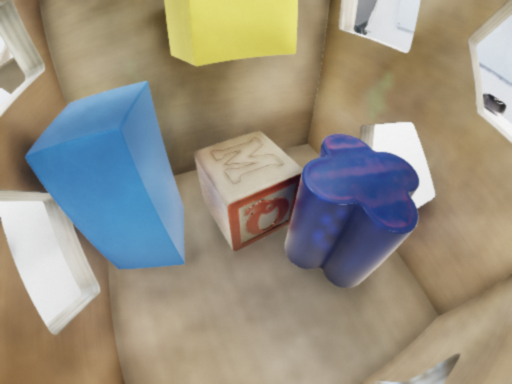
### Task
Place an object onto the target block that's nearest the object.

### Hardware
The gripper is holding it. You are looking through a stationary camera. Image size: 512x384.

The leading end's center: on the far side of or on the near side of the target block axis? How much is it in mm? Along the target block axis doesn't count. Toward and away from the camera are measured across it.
12 mm to the far side
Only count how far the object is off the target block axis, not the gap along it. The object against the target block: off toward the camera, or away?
away
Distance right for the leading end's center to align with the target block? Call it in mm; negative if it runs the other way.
5
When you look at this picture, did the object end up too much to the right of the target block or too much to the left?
left
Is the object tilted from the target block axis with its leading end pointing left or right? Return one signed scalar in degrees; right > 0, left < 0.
1
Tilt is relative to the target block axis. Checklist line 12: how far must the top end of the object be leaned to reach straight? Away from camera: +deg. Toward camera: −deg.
-3°
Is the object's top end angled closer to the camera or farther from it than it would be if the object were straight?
It's angled farther from the camera.
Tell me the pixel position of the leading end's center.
(227, 51)
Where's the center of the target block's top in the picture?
(246, 159)
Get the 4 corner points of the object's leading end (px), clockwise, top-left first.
(170, 56), (246, 44), (296, 54), (195, 67)
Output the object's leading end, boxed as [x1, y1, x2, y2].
[170, 44, 296, 67]
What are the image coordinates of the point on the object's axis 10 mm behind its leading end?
(225, 21)
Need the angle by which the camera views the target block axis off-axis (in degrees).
51
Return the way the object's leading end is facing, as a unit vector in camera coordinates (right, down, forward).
[0.01, 0.71, 0.70]
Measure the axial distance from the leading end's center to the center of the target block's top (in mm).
35
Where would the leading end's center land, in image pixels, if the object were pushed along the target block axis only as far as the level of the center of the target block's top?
(231, 141)
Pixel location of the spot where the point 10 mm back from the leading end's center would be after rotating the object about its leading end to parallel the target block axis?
(226, 21)
